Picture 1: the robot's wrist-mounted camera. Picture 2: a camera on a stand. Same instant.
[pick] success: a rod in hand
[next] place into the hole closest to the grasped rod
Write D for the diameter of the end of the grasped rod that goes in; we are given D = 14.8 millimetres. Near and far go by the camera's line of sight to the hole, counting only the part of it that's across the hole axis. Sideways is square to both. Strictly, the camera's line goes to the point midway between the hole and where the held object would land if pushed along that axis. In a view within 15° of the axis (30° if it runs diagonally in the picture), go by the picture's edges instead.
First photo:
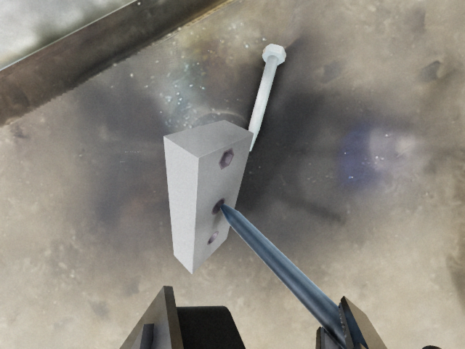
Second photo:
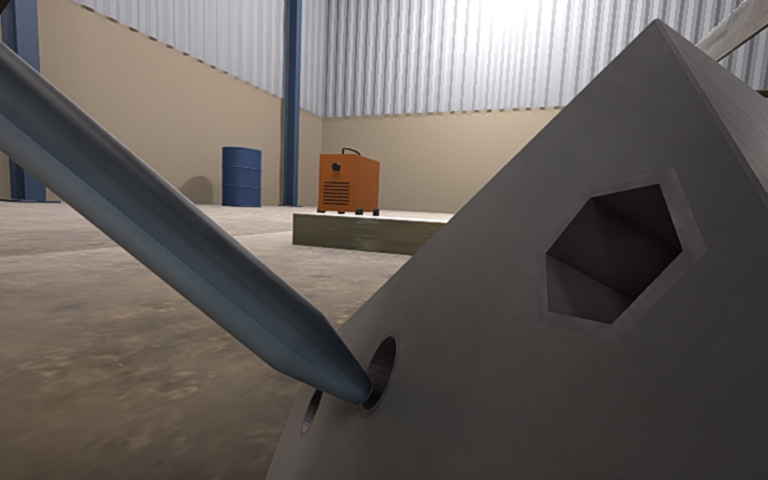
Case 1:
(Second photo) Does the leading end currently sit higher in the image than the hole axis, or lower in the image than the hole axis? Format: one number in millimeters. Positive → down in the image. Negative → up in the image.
5

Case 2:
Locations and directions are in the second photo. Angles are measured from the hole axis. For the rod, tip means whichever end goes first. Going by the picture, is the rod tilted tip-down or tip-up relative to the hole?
tip-down

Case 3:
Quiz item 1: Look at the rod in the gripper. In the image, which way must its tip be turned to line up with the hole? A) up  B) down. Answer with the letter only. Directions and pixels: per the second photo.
A
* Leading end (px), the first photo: (222,205)
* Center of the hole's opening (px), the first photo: (218,206)
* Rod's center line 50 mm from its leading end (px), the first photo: (256,240)
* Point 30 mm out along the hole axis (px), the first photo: (242,224)
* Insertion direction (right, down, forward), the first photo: [-0.77, -0.48, 0.41]
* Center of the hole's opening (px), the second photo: (378,371)
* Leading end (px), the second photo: (365,394)
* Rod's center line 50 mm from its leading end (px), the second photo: (181,243)
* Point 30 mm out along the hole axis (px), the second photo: (250,319)
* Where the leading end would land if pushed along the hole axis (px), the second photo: (368,396)
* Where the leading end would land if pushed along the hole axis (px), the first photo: (221,205)

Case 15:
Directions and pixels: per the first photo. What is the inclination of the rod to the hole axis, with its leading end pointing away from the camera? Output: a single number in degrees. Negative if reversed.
15

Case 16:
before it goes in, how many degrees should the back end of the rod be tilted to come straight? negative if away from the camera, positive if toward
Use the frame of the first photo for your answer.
-15°

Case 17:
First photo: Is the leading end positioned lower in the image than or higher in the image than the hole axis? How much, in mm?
Higher, 3 mm
